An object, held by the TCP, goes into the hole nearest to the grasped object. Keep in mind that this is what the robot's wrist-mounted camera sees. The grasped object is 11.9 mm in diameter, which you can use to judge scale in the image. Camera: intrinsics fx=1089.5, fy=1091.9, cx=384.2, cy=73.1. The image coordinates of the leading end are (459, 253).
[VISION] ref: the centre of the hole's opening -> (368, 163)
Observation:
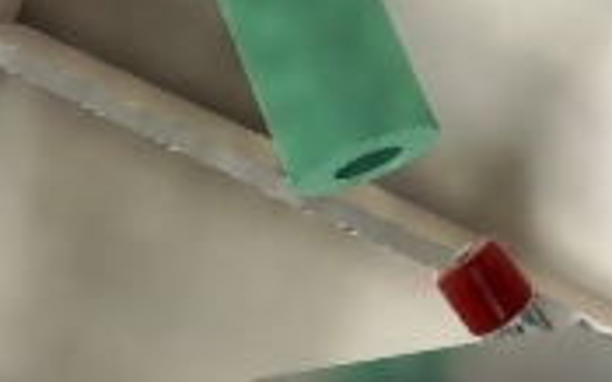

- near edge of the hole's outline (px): (364, 155)
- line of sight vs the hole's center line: 77°
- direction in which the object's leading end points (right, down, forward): [-0.60, -0.80, 0.00]
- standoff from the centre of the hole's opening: 22.6 mm
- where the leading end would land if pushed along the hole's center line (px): (402, 122)
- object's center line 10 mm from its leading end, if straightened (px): (485, 314)

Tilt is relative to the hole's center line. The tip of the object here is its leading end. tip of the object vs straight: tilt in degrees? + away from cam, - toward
-16°

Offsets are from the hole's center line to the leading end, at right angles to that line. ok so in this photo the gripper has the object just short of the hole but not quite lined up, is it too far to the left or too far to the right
too far to the right

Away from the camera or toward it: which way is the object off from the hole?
toward

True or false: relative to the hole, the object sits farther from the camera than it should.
False

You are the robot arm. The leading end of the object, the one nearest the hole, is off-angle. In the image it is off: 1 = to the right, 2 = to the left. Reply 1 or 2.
2

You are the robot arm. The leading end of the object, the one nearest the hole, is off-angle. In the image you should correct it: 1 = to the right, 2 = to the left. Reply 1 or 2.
1
